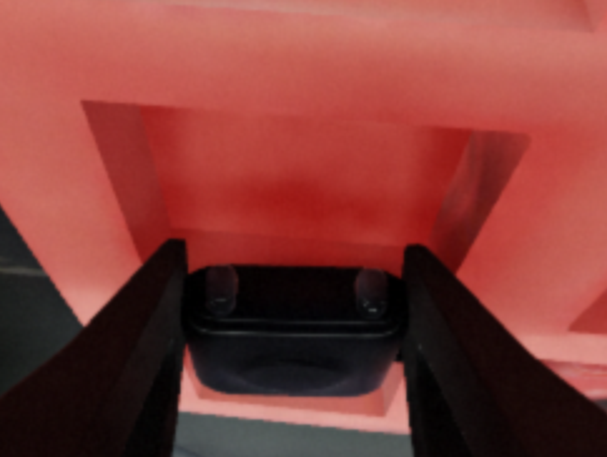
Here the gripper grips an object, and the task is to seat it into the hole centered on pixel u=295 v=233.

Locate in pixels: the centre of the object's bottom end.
[292, 311]

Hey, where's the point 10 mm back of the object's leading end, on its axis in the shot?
[291, 375]

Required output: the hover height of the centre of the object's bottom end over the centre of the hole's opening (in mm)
1.4

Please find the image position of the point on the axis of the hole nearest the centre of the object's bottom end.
[294, 243]

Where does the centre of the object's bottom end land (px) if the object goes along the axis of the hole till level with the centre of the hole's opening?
[293, 302]

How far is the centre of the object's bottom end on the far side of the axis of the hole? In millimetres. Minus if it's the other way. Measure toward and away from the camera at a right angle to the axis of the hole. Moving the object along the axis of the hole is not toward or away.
+27.9

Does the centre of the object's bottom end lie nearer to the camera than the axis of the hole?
No

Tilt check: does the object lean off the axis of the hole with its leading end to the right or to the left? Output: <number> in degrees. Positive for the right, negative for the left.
-4

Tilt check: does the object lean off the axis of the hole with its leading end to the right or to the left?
Left
